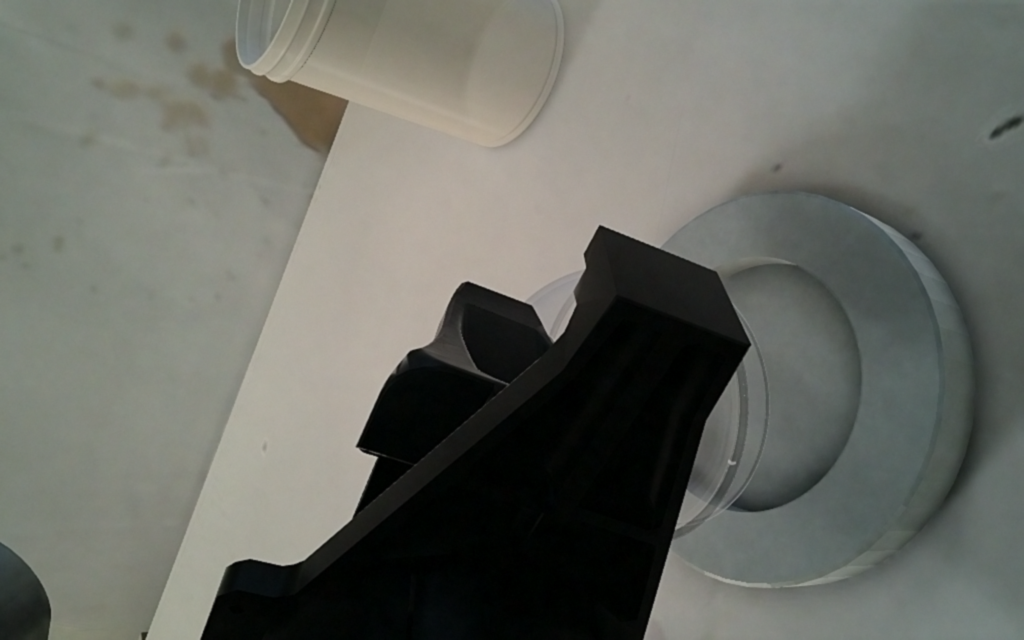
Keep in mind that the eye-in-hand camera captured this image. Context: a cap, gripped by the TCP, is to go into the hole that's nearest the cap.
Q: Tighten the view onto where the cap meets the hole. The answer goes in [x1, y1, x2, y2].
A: [444, 60, 1024, 640]
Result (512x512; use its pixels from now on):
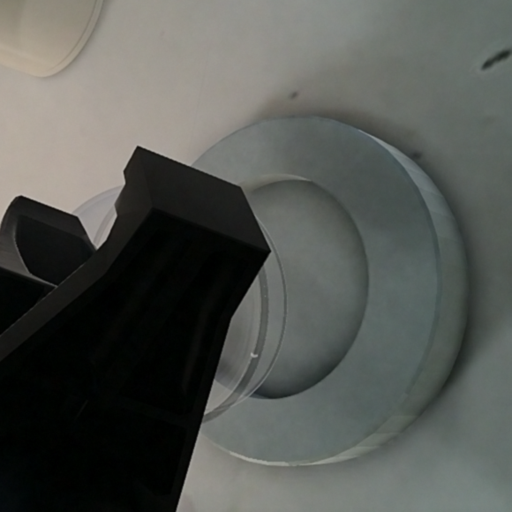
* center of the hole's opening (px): (260, 283)
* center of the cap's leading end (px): (193, 298)
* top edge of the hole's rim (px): (277, 173)
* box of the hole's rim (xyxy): [177, 174, 368, 398]
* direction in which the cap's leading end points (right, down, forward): [0.80, 0.05, 0.60]
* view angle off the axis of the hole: 37°
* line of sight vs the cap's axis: 42°
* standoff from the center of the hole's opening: 27.9 mm
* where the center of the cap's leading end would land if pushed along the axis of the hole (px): (241, 306)
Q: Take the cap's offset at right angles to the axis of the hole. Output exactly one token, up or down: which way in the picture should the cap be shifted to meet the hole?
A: up
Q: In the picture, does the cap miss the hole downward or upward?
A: It misses downward in the picture.
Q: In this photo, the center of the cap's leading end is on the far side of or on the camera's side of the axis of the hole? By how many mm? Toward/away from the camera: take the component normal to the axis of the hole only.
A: far side, 7.1 mm
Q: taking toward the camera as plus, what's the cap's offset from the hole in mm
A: -7.1 mm
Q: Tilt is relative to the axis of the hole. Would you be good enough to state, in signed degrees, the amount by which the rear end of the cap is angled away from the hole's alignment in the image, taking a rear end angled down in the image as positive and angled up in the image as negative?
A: +6°
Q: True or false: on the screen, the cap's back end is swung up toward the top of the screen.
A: False
